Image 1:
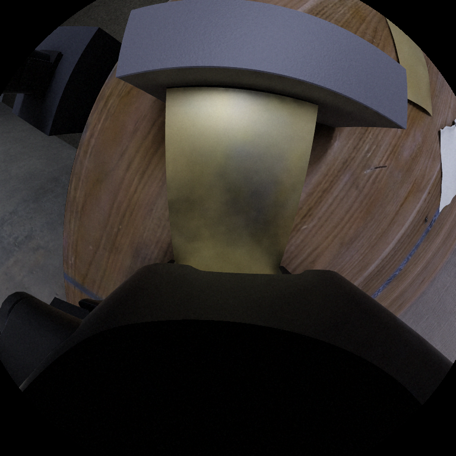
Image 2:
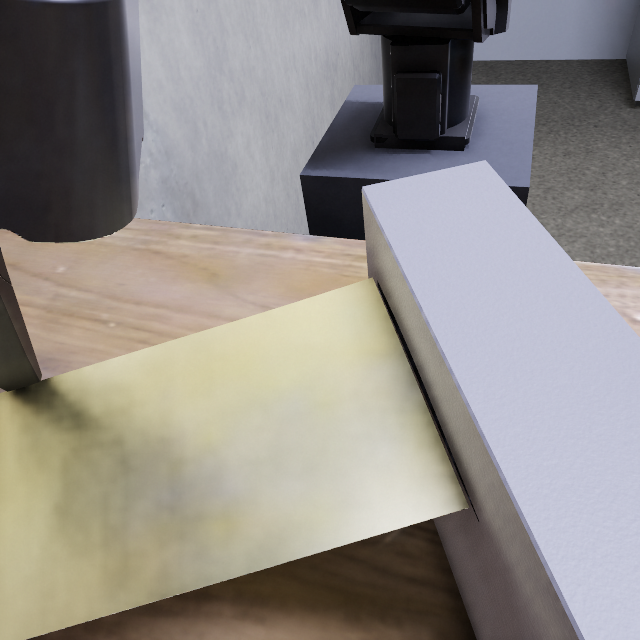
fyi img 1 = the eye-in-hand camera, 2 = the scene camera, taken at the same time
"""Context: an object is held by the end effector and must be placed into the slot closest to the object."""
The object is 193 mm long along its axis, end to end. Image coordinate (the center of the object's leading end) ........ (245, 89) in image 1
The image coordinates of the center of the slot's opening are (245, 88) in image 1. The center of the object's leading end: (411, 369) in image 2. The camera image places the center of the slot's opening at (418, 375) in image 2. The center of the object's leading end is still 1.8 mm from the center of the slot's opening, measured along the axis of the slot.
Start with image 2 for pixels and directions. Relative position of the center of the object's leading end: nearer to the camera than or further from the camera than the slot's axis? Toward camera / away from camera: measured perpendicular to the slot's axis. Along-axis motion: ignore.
nearer
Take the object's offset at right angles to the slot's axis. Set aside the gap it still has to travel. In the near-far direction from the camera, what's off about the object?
It's too near the camera.
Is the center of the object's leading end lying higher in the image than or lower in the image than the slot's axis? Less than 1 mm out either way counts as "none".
higher
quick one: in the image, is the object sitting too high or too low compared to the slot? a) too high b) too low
a
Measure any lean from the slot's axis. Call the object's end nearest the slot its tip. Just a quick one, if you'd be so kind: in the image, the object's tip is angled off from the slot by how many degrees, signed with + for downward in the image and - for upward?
-4°
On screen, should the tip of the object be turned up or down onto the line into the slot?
down
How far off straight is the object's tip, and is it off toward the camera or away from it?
4°, toward the camera
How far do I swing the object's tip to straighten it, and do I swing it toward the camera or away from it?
4°, away from the camera
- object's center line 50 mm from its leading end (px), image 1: (236, 179)
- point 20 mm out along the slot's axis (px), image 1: (242, 123)
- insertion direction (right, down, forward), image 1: [0.08, -0.89, -0.45]
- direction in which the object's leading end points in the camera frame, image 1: [0.08, -0.84, -0.54]
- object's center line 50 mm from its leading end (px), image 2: (237, 422)
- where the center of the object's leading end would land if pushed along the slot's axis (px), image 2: (418, 368)
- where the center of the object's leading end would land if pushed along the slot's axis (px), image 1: (245, 86)
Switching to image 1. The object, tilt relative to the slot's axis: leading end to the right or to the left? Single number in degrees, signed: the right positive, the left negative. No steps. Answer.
0
